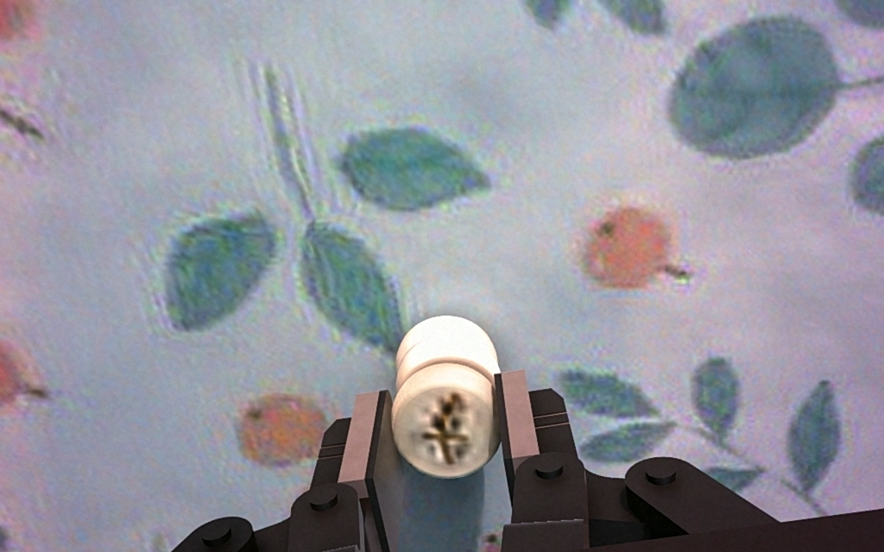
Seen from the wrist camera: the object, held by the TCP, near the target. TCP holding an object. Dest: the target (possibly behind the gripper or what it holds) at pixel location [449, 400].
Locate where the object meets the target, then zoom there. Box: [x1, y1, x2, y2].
[310, 260, 530, 480]
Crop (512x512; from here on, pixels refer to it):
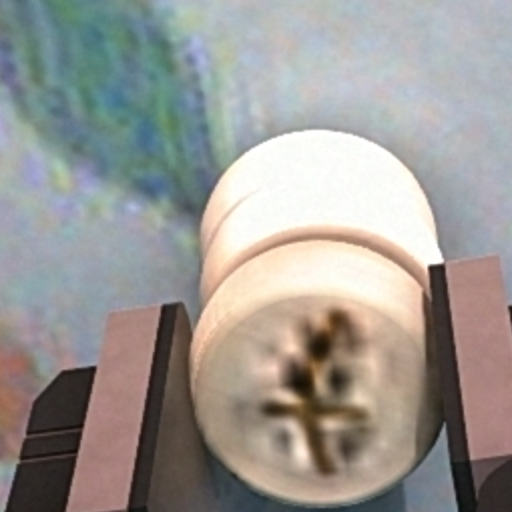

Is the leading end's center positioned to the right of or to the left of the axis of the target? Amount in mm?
Left, 0.3 mm

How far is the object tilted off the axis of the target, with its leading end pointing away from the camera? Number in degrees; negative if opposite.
7

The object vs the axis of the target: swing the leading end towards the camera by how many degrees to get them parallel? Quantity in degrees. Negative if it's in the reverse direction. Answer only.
7

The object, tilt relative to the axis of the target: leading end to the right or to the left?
Right
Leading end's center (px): x=321, y=349
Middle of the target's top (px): x=324, y=326
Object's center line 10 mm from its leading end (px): x=318, y=398
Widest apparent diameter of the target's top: 243 px
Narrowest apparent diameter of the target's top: 202 px
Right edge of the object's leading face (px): x=446, y=349
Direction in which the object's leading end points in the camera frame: [0.03, -0.32, 0.95]
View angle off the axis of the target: 33 deg
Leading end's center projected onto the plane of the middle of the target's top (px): x=320, y=327
